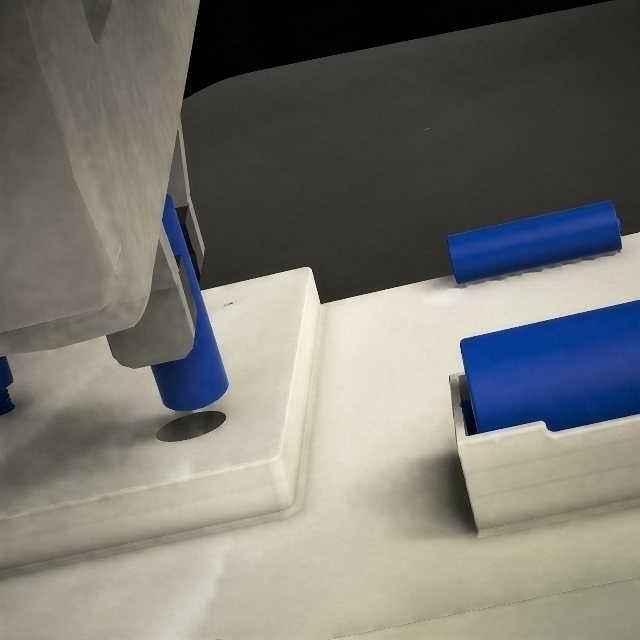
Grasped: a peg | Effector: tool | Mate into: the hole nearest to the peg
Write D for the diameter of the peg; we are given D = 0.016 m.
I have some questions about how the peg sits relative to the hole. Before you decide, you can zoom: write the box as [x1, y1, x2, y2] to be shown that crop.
[120, 330, 290, 500]
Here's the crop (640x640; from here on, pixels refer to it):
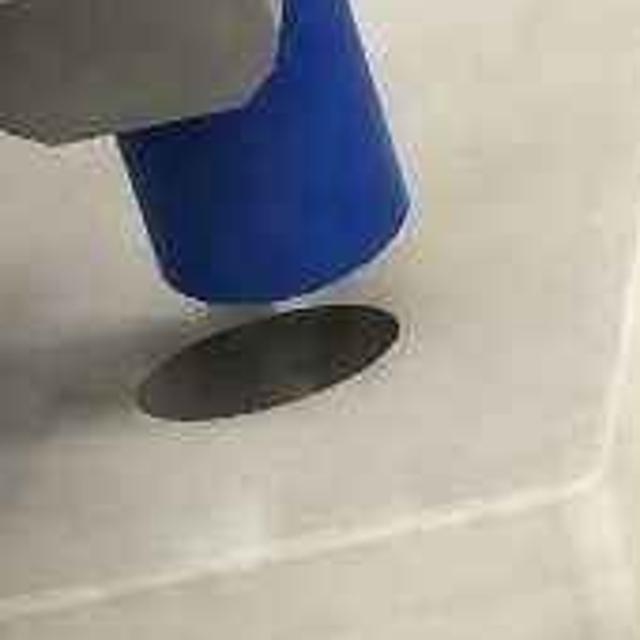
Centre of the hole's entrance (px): [266, 360]
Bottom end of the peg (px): [286, 236]
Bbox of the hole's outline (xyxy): [136, 303, 397, 418]
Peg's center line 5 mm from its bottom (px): [264, 169]
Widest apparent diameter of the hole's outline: 271 px
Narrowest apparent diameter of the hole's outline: 89 px
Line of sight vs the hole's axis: 71 deg
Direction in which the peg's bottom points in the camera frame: [0.23, 0.85, 0.48]
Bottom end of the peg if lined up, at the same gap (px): [234, 249]
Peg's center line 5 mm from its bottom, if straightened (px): [264, 162]
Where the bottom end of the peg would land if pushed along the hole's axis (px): [318, 347]
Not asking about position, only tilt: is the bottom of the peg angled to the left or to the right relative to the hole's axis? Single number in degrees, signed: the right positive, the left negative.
2
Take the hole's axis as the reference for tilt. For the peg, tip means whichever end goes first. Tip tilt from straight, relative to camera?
12° away from the camera.
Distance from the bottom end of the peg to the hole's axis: 3 mm
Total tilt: 12 deg
